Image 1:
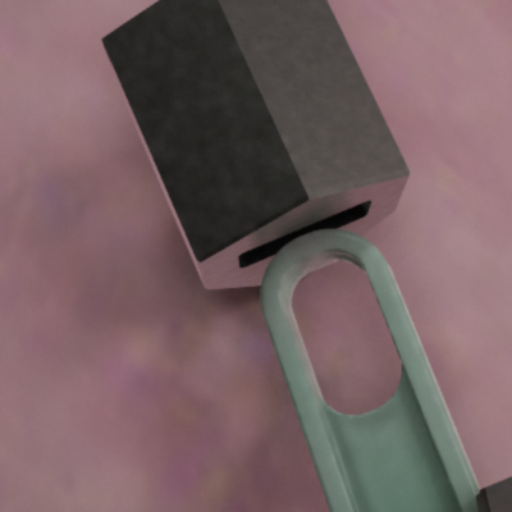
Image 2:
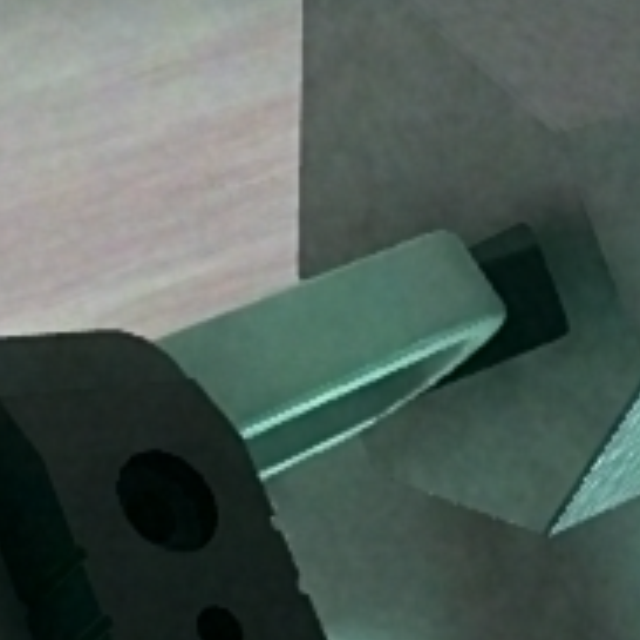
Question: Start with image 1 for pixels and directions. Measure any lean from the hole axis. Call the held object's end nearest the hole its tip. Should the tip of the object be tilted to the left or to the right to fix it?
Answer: The tip should be tilted to the left.

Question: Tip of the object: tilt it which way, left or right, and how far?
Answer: 4° to the left

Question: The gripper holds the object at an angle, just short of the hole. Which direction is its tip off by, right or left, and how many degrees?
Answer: Right, 4 degrees

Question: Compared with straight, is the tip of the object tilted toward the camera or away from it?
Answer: The tip is tilted 4° away from the camera.

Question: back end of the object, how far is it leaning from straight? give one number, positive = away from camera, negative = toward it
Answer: -4°

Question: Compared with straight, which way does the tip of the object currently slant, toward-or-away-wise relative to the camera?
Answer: Away from the camera

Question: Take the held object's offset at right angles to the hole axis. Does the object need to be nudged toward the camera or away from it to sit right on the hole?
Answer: Toward it

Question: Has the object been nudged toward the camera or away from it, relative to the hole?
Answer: Away from it
